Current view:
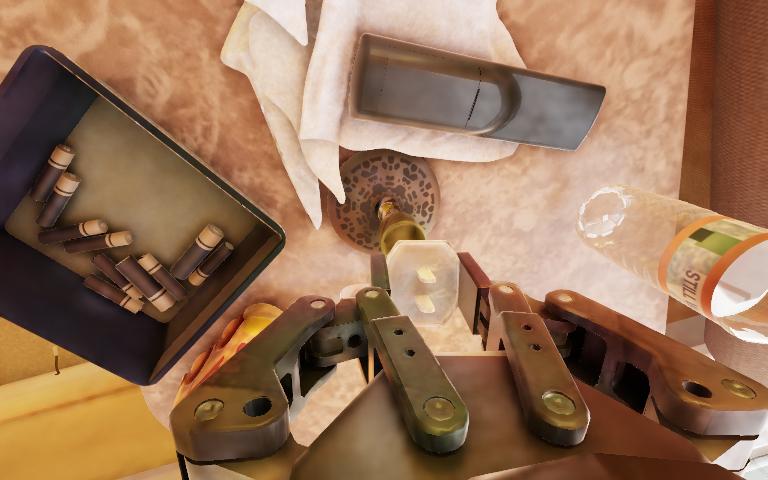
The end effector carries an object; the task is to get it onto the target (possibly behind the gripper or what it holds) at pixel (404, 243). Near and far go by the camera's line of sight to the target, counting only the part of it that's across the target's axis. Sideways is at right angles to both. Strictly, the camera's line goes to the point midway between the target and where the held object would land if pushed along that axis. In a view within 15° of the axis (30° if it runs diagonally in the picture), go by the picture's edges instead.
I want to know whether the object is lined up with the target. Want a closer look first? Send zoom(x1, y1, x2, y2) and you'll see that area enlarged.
zoom(330, 190, 500, 360)
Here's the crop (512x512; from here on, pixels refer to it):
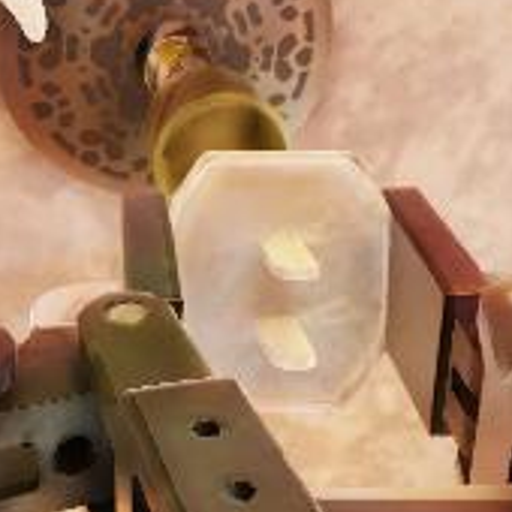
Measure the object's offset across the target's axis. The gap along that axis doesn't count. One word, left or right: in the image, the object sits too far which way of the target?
left
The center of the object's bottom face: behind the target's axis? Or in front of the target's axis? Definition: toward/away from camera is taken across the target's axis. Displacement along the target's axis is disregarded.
in front
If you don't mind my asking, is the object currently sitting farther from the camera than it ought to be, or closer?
closer
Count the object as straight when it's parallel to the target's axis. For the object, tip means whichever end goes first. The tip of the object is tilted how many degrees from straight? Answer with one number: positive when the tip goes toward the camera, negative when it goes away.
-13°
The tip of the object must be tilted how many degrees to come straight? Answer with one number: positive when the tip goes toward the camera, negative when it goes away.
+13°
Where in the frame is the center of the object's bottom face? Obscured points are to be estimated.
(274, 279)
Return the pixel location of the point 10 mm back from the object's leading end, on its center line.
(286, 299)
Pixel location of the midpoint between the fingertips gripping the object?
(265, 247)
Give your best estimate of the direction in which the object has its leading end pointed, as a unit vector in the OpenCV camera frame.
[-0.07, -0.17, 0.98]
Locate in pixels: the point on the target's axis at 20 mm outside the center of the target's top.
(245, 202)
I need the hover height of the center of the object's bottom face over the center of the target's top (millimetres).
59.7
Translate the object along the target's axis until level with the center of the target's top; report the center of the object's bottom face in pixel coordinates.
(204, 136)
